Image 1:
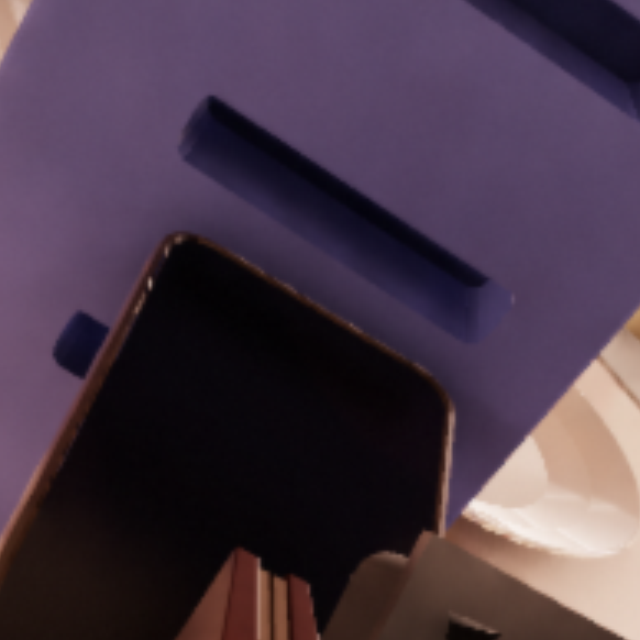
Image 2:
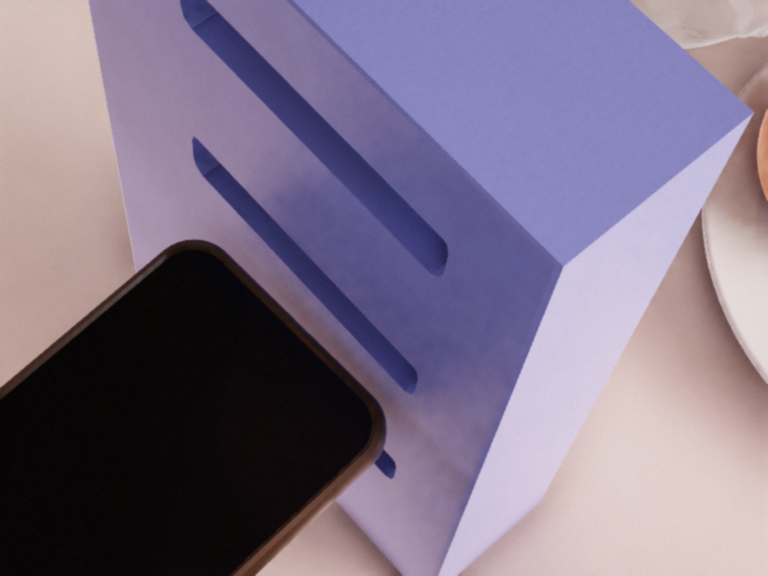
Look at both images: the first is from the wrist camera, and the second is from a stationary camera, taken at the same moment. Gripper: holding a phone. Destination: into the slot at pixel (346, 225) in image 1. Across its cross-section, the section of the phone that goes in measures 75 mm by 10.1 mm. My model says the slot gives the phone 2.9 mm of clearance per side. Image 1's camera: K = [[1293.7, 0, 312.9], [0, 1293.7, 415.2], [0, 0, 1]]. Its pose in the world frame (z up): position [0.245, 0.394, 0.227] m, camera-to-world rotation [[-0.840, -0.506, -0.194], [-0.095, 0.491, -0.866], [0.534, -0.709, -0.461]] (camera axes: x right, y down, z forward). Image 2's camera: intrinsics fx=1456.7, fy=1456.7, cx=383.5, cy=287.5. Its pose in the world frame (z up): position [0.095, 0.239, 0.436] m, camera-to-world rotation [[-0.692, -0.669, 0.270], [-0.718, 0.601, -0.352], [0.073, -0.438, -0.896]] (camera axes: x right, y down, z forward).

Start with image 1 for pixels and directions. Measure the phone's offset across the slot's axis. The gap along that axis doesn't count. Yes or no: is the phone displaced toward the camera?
No
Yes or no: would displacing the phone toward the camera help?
Yes
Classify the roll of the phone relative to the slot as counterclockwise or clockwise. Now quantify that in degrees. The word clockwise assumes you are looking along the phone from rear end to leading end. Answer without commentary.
0°
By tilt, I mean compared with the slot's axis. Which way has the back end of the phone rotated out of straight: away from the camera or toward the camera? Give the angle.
Away from the camera, 6°
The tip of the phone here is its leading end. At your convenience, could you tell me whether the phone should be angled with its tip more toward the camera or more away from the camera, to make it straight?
Away
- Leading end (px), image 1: (309, 317)
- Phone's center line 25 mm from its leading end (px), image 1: (292, 377)
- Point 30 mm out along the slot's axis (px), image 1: (330, 277)
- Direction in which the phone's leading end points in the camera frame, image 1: [0.14, -0.56, 0.82]
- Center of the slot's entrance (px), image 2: (300, 264)
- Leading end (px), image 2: (298, 325)
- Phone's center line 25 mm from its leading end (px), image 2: (222, 393)
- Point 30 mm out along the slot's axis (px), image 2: (200, 339)
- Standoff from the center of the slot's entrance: 4.0 mm
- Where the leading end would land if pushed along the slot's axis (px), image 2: (310, 316)
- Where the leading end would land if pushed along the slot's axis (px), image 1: (311, 310)
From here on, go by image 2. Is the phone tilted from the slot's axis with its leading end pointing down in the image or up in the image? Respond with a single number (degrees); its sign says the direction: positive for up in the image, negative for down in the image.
4
